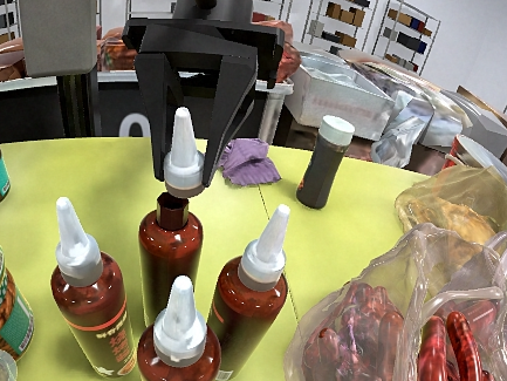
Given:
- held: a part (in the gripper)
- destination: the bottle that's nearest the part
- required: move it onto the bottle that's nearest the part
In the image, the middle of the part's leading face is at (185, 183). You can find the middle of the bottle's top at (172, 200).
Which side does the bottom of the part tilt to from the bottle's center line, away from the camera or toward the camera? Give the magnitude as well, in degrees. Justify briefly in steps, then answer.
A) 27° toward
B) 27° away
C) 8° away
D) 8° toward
If it were straight, the part would be seen about 53° from end-on
It's seen about 45° from end-on
Its tail end leans 53 - 45 = 8° toward the camera, so its bottom points away from the camera
Final answer: C

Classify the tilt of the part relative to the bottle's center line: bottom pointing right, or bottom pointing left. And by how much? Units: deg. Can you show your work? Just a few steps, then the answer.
Bottom at (185, 183)
50 mm back along its center line: (182, 122)
If it were straight, that would be at (192, 116)
The difference has a component of 9.7 px left
At about 1.77 px/mm, that's 9.7 / 1.77 = 5.5 mm
Its tail end leans asin(5.5 / 50) = 6° that way, so its bottom points right
Final answer: Right, 6°
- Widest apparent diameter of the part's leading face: 42 px
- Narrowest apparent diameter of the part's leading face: 29 px
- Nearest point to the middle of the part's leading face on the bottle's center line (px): (173, 185)
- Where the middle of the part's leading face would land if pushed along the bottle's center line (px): (184, 198)
